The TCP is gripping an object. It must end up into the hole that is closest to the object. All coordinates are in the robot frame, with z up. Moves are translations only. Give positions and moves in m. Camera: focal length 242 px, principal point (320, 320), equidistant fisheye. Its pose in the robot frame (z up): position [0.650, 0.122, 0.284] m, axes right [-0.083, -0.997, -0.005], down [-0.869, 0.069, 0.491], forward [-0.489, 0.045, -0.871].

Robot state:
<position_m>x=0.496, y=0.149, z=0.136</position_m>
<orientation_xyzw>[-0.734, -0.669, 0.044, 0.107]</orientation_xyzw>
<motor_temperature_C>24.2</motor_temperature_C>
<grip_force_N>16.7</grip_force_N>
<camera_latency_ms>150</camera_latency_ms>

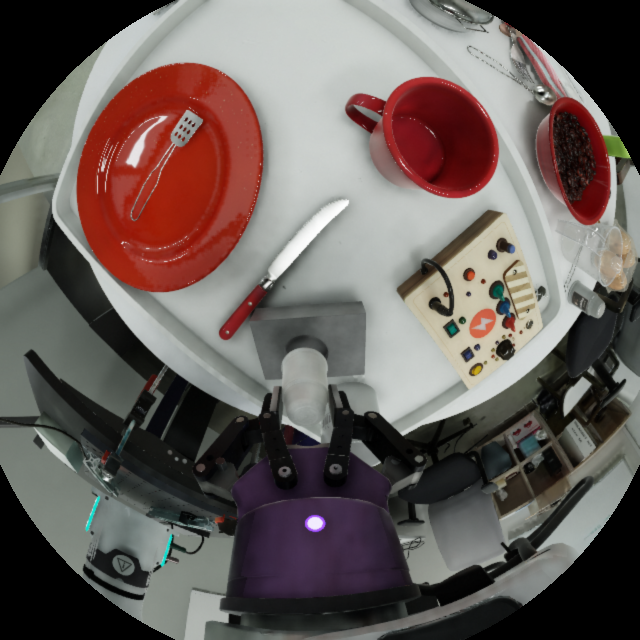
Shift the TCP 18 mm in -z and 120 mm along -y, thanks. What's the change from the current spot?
x=0.000, y=-0.120, z=-0.018
